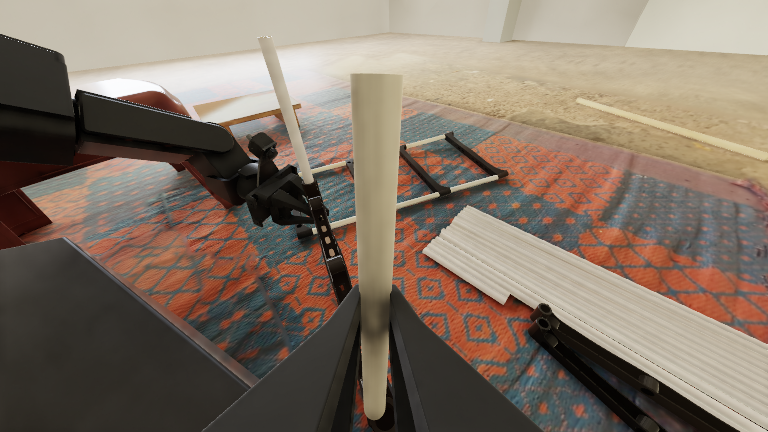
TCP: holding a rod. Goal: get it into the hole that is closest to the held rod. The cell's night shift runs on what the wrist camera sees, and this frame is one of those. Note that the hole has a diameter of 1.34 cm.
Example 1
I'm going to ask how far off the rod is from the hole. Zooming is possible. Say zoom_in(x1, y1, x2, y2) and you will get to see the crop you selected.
zoom_in(330, 332, 430, 432)
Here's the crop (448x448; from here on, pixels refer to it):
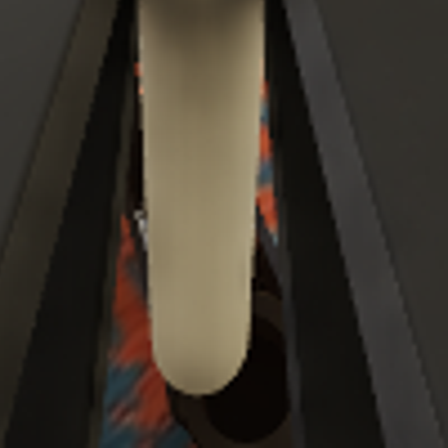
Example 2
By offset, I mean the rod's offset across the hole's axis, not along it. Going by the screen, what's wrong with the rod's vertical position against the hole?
It's high
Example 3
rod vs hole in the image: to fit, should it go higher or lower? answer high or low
low
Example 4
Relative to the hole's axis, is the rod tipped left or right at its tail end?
Right
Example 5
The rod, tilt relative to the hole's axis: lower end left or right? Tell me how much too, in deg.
Left, 4°
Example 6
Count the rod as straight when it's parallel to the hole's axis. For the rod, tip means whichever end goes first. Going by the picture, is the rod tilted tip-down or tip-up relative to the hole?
tip-down
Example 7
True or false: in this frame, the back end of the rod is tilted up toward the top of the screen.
True
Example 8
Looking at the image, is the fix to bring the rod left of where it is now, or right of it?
The fix is to bring it right.
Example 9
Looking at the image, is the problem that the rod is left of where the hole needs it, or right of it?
It's left of it.
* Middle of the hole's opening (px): (246, 376)
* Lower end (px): (200, 334)
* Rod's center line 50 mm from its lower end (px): (201, 129)
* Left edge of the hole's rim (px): (196, 377)
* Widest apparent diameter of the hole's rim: 128 px
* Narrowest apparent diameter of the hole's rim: 98 px
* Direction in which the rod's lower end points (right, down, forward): [-0.02, 0.87, 0.49]
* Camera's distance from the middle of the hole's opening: 18.9 cm
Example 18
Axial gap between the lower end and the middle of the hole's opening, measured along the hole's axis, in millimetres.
Can't tell exactly from nearly end-on: probably 0 to 12 mm. A look from the side would help.
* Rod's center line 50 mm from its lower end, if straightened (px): (165, 244)
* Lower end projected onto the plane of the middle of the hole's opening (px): (201, 338)
